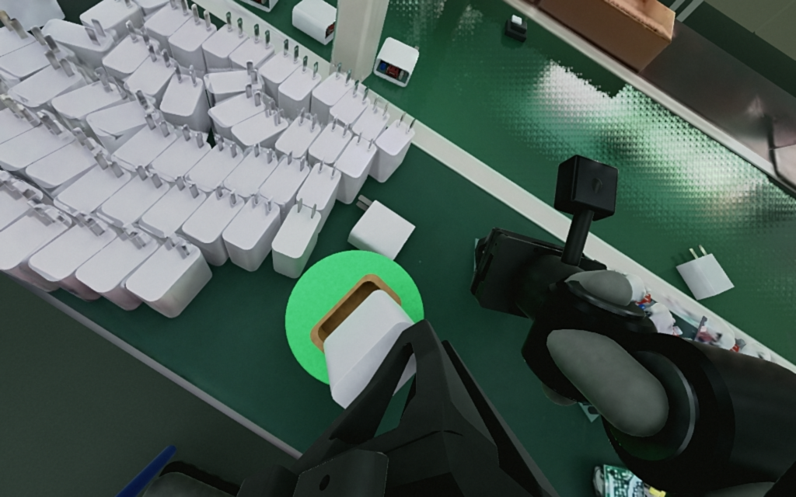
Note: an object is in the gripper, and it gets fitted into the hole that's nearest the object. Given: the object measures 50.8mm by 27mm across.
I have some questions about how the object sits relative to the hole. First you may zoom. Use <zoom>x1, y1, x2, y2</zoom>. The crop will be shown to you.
<zoom>290, 240, 450, 400</zoom>
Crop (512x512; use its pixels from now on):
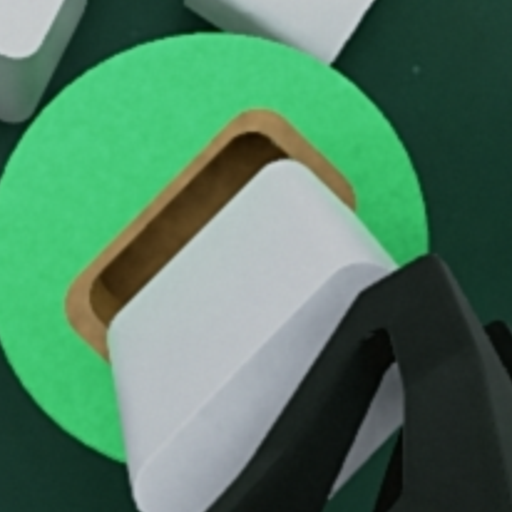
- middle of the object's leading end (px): x=238, y=284
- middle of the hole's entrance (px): x=213, y=253
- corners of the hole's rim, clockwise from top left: x=251, y=118, x=346, y=212, x=174, y=392, x=75, y=297
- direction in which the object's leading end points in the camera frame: [-0.27, -0.18, 0.94]
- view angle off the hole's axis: 10°
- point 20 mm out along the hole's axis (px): x=217, y=270
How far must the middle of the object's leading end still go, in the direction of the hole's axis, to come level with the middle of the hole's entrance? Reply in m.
Hard to tell when looking along the axis: probably 0.0190 to 0.0450 m. A look from the side would help.
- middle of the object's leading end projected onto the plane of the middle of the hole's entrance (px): x=229, y=257
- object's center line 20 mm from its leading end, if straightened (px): x=245, y=307
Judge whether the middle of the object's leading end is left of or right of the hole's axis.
right
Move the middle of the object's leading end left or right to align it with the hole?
left
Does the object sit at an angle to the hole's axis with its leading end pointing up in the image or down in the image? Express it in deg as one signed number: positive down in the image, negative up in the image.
-12
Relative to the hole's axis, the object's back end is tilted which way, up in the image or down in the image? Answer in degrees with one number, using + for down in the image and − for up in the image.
12
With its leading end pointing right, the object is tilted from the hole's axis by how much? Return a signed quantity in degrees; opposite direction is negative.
-7
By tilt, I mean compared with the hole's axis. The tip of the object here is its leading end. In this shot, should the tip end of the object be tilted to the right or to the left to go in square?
It should be tilted to the right.
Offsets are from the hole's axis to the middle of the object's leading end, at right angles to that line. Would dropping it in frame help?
No
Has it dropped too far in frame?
Yes
